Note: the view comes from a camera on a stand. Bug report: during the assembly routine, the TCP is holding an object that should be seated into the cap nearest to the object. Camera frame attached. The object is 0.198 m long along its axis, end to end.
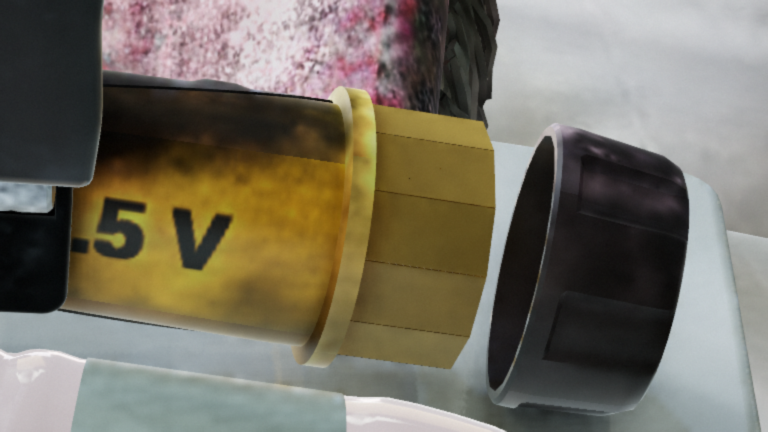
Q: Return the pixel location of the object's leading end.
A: [458, 245]

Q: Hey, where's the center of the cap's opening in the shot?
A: [520, 262]

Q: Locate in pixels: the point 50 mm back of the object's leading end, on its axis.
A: [185, 206]

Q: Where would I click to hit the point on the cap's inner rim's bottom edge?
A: [492, 390]

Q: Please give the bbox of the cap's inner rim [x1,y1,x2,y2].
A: [488, 135, 554, 389]

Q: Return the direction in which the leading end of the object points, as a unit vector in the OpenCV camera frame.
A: [0.97, 0.14, 0.21]

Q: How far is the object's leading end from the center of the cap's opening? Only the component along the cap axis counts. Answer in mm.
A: 11.6 mm

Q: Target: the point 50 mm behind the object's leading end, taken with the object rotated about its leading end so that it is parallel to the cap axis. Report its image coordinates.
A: [186, 187]

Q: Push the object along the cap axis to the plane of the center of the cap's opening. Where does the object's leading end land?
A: [521, 259]

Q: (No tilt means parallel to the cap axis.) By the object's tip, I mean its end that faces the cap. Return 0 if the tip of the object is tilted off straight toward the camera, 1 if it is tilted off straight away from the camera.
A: 1

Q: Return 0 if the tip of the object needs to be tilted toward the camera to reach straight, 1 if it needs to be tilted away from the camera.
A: 0

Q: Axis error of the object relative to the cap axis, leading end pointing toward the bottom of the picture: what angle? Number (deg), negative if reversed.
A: -3.8

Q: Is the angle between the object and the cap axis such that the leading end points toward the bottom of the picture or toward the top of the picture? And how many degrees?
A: up, 3.8°
